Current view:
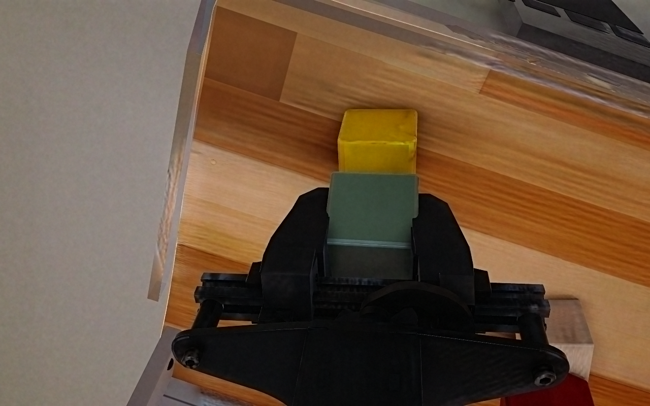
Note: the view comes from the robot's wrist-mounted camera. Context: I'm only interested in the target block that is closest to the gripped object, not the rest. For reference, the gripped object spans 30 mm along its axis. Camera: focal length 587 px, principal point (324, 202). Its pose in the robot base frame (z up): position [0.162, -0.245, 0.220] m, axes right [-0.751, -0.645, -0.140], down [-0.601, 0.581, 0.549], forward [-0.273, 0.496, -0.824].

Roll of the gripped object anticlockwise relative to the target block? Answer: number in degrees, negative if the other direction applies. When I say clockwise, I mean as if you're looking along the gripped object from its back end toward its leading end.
-2
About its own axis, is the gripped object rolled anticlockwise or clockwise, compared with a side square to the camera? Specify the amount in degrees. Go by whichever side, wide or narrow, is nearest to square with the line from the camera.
Anticlockwise, 3°
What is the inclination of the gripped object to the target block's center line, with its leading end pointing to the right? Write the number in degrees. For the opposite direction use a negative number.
-2
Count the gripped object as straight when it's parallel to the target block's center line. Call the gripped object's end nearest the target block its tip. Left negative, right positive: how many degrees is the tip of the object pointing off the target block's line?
-2°
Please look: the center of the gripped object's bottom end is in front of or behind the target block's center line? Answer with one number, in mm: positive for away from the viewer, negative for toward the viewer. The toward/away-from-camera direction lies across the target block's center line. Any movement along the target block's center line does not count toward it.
+0.1
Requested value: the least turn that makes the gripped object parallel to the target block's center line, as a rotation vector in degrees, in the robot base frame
[13, 13, 0]
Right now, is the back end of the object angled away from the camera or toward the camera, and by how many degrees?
Away from the camera, 18 degrees
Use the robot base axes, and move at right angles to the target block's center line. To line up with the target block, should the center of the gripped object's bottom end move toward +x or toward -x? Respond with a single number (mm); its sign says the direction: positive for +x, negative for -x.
+0.3
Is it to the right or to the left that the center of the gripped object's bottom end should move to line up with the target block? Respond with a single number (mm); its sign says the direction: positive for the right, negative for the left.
-0.2
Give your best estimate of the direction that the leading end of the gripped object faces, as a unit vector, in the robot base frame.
[0.22, -0.22, -0.95]
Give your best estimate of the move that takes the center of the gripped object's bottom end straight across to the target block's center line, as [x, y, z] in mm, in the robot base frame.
[0.3, 0.0, 0.0]
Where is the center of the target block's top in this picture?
(376, 176)
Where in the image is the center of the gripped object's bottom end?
(374, 198)
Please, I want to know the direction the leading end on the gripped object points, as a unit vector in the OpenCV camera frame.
[0.11, -0.78, 0.62]
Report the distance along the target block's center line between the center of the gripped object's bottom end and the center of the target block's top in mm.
14.8 mm
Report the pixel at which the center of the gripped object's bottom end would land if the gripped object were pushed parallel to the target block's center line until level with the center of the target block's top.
(377, 177)
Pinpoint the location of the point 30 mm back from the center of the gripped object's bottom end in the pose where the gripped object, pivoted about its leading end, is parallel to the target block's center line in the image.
(367, 250)
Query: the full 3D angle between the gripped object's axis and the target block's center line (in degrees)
18°
